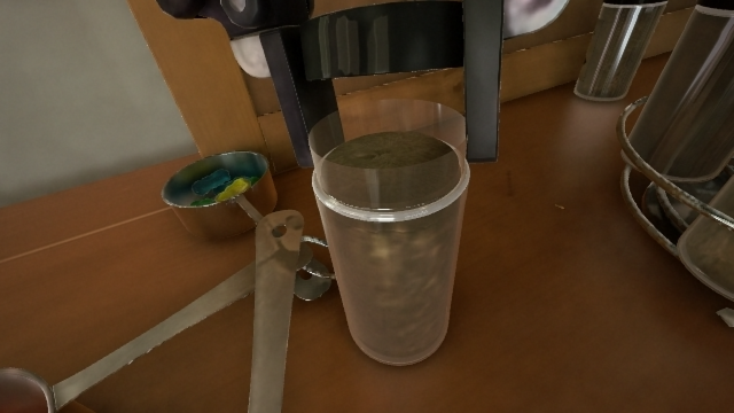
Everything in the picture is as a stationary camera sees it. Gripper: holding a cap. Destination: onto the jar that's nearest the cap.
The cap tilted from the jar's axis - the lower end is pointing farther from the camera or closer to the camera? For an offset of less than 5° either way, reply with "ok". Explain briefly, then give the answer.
If it were straight, the cap would be seen about 75° from end-on
It's seen about 90° from end-on
Its upper end leans 90 - 75 = 15° farther from the camera, so its lower end points closer to the camera
Answer: Closer
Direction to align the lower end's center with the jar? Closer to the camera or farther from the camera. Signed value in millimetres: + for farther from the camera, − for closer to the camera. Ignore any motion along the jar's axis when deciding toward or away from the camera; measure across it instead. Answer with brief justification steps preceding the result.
Lower end at (388, 73), jar at (388, 161)
Gap along the axis ≈ 18.4 mm
Pushed straight on, it lands at (390, 135)
Its miss has a component of 25.4 px farther from the camera
Scale that way ≈ 1.62 px/mm
Offset = 25.4 / 1.62 = 15.7 mm
Answer: -15.7
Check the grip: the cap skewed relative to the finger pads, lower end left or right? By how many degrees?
3° left
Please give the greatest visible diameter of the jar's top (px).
137
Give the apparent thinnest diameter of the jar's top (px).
70
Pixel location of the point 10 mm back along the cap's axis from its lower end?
(385, 31)
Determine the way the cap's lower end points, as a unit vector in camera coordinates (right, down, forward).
[0.08, 0.91, 0.40]
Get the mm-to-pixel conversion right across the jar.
3.7
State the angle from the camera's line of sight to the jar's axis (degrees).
60
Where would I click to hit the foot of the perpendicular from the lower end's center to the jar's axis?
(384, 92)
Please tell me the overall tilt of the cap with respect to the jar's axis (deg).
15
